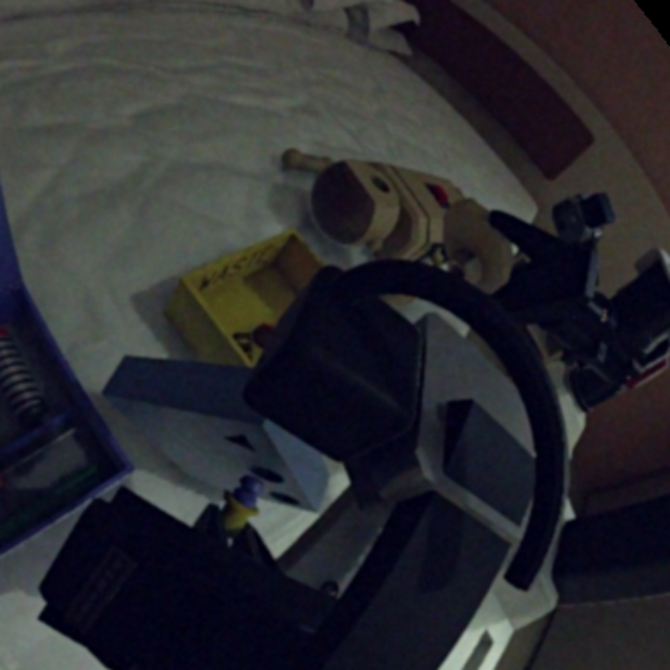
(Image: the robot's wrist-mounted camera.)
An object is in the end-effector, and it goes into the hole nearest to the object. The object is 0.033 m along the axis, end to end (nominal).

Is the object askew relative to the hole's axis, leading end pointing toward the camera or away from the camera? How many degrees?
24° toward
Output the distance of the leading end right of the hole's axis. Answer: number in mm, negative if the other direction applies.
-4.1
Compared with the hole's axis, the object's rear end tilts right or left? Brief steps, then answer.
Leading end at [255, 479]
20 mm back along its center line: [235, 512]
If it were straight, that would be at [240, 515]
The difference has a component of 6.1 px left
At about 2.04 px/mm, that's 6.1 / 2.04 = 3.0 mm
Its rear end leans asin(3.0 / 20) = 9° that way, so its leading end points right
Final answer: Left
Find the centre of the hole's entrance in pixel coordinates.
[266, 474]
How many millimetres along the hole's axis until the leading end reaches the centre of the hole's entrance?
6.2 mm
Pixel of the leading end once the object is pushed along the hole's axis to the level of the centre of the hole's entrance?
[260, 468]
